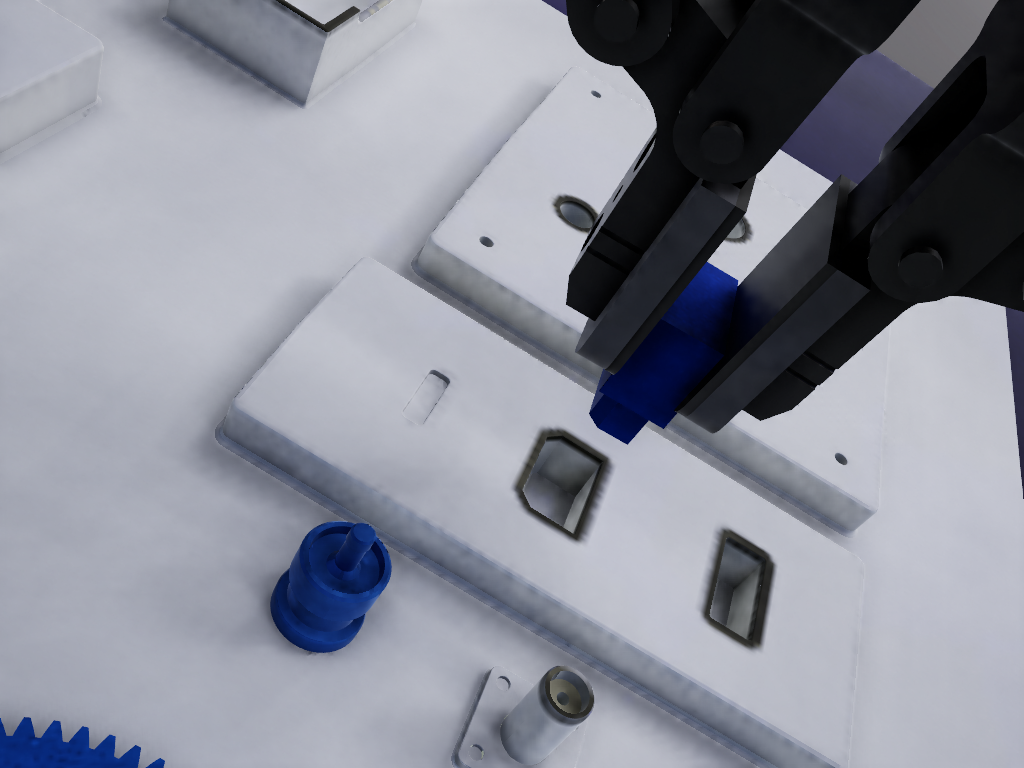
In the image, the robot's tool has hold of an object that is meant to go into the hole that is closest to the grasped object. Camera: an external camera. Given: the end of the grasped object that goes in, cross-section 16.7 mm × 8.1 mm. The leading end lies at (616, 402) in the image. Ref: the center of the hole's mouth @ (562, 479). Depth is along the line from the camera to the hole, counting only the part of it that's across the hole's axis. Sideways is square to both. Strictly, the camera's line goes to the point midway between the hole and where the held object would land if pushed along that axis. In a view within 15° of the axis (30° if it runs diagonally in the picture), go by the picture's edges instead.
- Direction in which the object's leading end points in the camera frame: [-0.42, 0.63, 0.65]
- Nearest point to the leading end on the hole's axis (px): (614, 412)
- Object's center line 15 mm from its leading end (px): (662, 343)
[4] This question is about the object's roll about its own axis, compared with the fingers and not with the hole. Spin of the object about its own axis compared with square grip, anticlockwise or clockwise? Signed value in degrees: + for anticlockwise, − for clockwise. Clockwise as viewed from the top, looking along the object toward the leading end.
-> 0.9
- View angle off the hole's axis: 46.7 degrees
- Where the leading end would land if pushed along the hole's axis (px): (564, 469)
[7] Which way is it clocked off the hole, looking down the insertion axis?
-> Counterclockwise
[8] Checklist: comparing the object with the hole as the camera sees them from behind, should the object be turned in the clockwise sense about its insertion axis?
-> Yes
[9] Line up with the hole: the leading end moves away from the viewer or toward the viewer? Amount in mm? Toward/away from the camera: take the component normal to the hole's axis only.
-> 2.4 mm toward
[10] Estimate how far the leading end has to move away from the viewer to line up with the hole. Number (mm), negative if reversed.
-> -2.4
